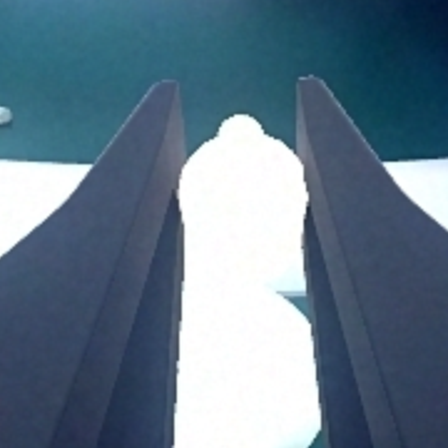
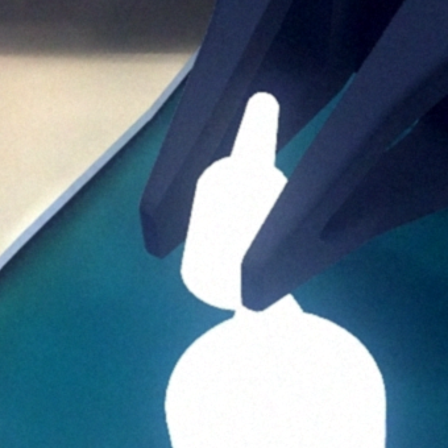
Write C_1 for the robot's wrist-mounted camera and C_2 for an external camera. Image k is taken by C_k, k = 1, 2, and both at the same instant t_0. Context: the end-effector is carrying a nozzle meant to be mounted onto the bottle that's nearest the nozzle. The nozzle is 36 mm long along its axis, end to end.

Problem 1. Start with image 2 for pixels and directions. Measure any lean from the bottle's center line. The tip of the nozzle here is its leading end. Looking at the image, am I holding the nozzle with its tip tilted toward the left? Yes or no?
Yes
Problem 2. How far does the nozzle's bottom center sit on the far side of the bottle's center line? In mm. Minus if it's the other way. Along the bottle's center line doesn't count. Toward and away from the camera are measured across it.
-5.8
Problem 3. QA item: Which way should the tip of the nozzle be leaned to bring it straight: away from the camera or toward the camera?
The tip should be leaned 4° away from the camera.
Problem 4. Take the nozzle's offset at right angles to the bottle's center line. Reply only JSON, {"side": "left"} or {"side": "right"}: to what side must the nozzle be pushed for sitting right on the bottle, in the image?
{"side": "right"}
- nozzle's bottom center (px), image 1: (245, 230)
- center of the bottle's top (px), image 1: (222, 327)
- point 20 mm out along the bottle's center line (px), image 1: (235, 275)
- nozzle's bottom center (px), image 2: (229, 275)
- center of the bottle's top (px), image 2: (268, 314)
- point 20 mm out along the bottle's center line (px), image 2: (262, 241)
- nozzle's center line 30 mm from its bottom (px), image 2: (260, 135)
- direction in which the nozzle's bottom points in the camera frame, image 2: [-0.19, 0.67, 0.72]
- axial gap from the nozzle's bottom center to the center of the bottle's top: 18.3 mm
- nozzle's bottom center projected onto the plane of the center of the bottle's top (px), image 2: (237, 341)
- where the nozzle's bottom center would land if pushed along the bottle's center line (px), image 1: (232, 282)
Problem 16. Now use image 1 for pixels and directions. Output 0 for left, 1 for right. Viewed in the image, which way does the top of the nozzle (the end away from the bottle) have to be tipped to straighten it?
1
